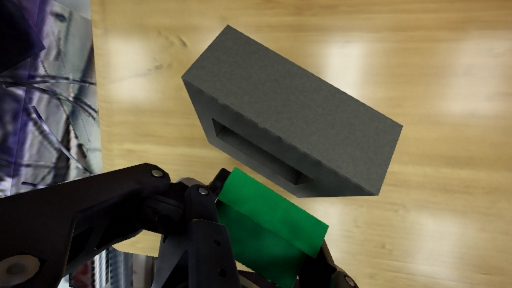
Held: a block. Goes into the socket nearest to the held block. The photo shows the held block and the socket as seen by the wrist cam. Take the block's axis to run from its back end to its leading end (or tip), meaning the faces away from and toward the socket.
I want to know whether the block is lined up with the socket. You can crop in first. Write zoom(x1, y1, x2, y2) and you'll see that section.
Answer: zoom(130, 8, 410, 288)
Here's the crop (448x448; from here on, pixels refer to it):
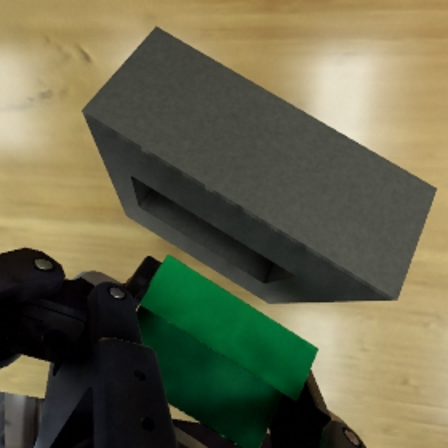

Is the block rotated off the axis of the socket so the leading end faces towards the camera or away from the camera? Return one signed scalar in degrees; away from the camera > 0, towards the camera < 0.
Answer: 0

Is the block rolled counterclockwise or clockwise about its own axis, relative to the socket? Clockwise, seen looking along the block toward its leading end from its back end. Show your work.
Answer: Across its leading end, its midline runs from (164, 258) to (298, 342)
Matched to the socket, that would run from (164, 259) to (301, 343)
So it's rolled about 5° clockwise
=> Clockwise

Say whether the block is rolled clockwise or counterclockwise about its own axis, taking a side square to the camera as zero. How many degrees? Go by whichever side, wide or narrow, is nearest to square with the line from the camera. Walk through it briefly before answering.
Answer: Across its leading end, its midline runs from (164, 258) to (298, 342)
Square to the camera, that would run from (165, 262) to (306, 344)
So it's rolled about 15° clockwise
=> Clockwise, 15°

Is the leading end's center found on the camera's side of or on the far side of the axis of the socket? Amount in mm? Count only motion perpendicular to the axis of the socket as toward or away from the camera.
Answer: Can't tell exactly from this view: somewhere between 0.0 mm and 11.0 mm to the far side. I'd look again from closer, or from another side.

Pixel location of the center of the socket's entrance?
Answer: (205, 236)

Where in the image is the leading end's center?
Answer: (232, 300)

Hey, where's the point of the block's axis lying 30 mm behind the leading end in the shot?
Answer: (193, 374)

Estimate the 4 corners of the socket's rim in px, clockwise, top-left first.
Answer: (130, 175), (296, 276), (264, 283), (138, 206)

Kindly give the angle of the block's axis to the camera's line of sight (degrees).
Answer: 83°

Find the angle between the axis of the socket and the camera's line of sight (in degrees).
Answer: 75°

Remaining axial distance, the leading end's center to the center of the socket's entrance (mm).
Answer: 16.0 mm

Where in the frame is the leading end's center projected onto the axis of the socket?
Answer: (184, 270)

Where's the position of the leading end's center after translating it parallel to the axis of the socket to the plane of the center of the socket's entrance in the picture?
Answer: (250, 266)

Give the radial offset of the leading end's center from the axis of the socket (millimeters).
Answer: 22.3 mm
